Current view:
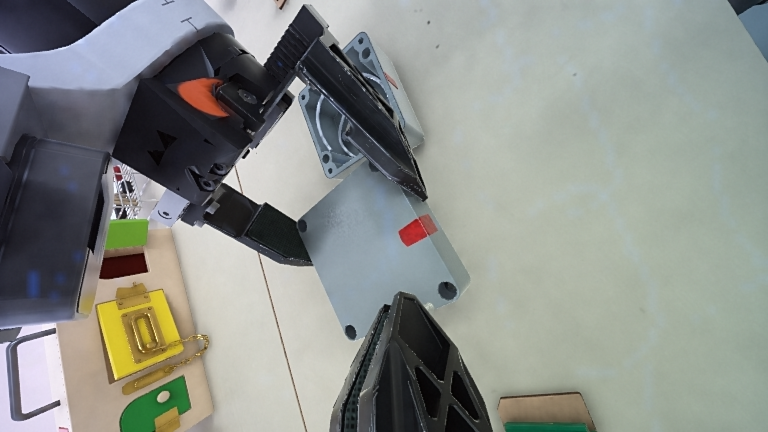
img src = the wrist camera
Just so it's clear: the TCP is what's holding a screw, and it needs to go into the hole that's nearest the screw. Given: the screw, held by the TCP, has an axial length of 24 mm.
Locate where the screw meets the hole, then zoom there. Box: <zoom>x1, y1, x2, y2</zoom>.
<zoom>410, 250, 510, 350</zoom>
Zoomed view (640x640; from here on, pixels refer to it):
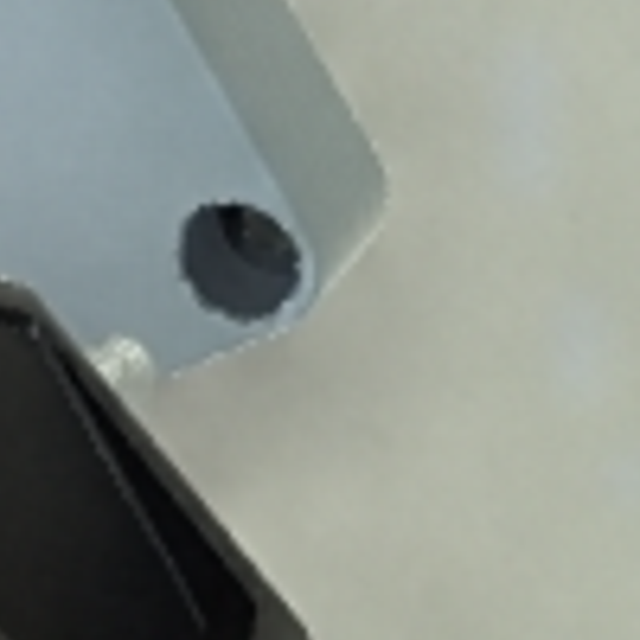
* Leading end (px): (129, 368)
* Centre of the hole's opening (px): (237, 262)
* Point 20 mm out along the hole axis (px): (140, 370)
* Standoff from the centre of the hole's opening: 21 mm

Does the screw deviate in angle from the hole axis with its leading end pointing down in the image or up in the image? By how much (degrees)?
Can't tell exactly from this view: probably between 38° up and 14° down. I'd look again from closer, or from another side.

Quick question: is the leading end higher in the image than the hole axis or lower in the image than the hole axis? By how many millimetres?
0 mm
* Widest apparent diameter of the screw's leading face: 81 px
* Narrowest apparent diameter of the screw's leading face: 61 px
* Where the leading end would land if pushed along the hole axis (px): (230, 257)

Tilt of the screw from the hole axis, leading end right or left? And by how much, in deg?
Unclear from this view: probably between 2° right and 52° right. I'd look again from closer, or from another side.
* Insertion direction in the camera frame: [0.50, -0.05, 0.87]
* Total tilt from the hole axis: 9°
